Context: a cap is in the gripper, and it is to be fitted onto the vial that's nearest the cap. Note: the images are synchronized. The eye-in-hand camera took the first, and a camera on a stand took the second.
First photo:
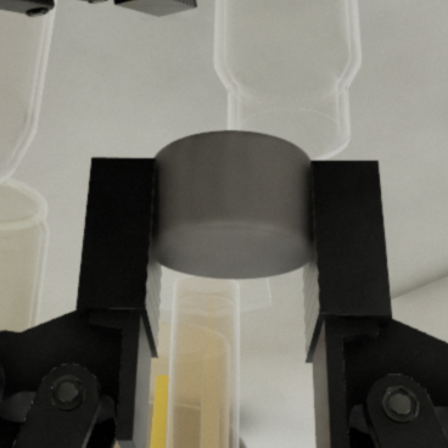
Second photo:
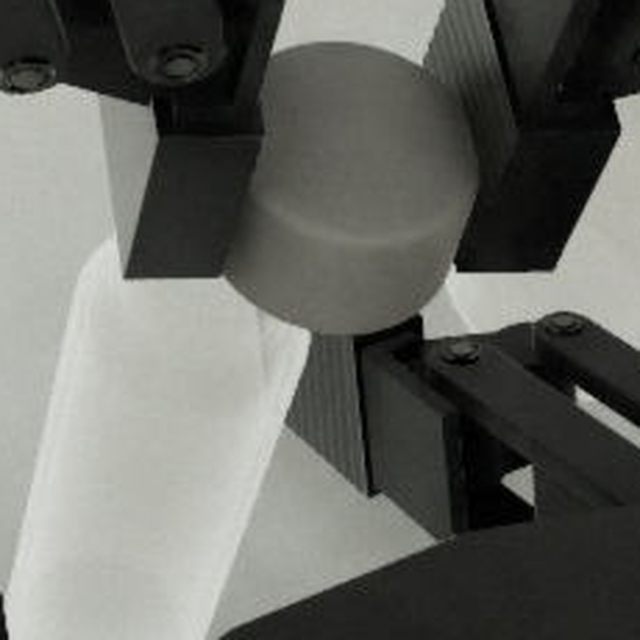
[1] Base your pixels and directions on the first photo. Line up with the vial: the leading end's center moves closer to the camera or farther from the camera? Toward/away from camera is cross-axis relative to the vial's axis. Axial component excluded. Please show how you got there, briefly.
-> The first photo: leading end at [231, 164], vial at [289, 147]
The second photo: leading end at [325, 232], vial at [216, 229]
Let g be the gap along the axis, d the offset away from the first photo's camera, and s the offset to the right in the first photo
s ≈ -7.5 mm
In the first photo it looks 2.1 mm out along the axis: 0.87 g + 0.49 d + 0.02 s = 2.1
In the second photo it looks 2.2 mm out along the axis: 0.58 g + 0.75 d - 0.32 s = 2.2
Solving: g = 4.8 mm, d = -4.0 mm
Answer: Farther
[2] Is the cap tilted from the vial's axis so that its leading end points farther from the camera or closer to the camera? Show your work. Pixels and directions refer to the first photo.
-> Leading end at [231, 164]
10 mm back along its center line: [230, 239]
If it were straight, that would be at [230, 237]
The difference has a component of 1.5 px farther from the camera
At about 3.24 px/mm, that's 1.5 / 3.24 = 0.5 mm
Its rear end leans asin(0.5 / 10) = 3° that way, so its leading end points closer to the camera
Answer: Closer
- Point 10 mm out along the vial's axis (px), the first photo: [290, 216]
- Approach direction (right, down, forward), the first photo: [0.05, -0.88, 0.47]
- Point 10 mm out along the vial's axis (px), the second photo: [236, 157]
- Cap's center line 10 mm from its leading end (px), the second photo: [349, 154]
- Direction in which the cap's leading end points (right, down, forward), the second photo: [-0.08, 0.71, 0.70]
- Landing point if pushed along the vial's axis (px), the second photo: [314, 264]
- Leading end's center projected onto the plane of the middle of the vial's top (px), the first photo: [231, 132]
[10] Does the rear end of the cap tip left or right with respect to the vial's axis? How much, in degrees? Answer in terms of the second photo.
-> 1 degree left
